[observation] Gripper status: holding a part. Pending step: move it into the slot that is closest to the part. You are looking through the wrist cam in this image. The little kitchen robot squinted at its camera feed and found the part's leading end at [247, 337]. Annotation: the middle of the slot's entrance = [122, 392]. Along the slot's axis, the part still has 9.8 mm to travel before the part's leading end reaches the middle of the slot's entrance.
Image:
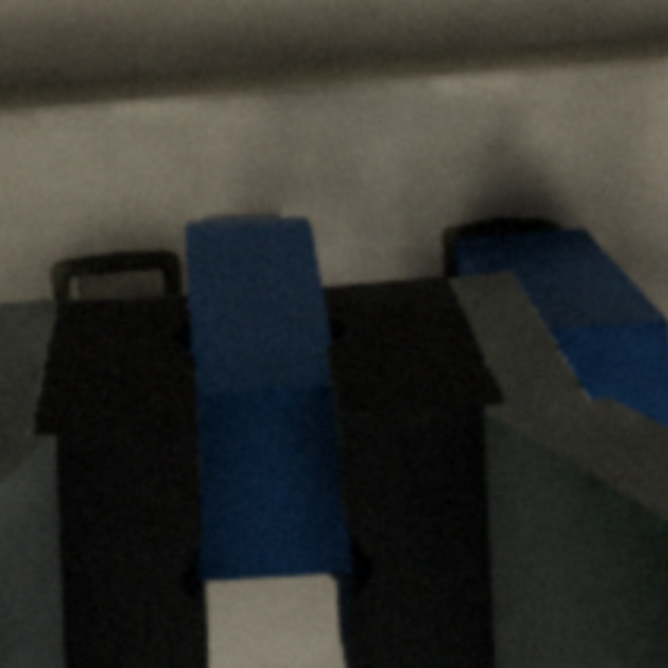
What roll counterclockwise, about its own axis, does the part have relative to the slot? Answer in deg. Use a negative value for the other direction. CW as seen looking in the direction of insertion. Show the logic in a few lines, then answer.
Across its leading end, its midline runs from [207, 339] to [287, 335]
Matched to the slot, that would run from [207, 341] to [287, 334]
So it's rolled about 2° clockwise
=> -2
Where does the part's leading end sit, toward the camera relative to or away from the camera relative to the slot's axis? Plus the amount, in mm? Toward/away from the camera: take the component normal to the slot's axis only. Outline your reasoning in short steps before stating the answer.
Leading end at [247, 337], slot at [122, 392]
Gap along the axis ≈ 9.8 mm
Pushed straight in, it lands at [240, 284]
Its miss has a component of 102.0 px toward the camera
Scale that way ≈ 11.69 px/mm
Offset = 102.0 / 11.69 = 8.7 mm
=> Toward, 8.7 mm
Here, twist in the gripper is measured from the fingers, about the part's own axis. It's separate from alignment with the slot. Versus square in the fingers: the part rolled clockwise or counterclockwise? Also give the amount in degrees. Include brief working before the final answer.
Across its leading end, its midline runs from [207, 339] to [287, 335]
Square in the fingers, that would run from [207, 340] to [287, 335]
So it's rolled about 0°
=> 0°
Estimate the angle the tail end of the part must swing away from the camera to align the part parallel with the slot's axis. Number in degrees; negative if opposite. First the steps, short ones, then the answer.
If it were straight, the part would be seen about 25° from end-on
It's seen about 16° from end-on
Its tail end leans 25 - 16 = 9° toward the camera, so its leading end points away from the camera
=> 9
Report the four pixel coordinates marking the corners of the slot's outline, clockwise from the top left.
[67, 276], [163, 268], [178, 509], [80, 518]
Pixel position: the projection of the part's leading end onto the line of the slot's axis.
[117, 457]
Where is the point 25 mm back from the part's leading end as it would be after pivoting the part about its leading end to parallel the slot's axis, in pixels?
[276, 540]
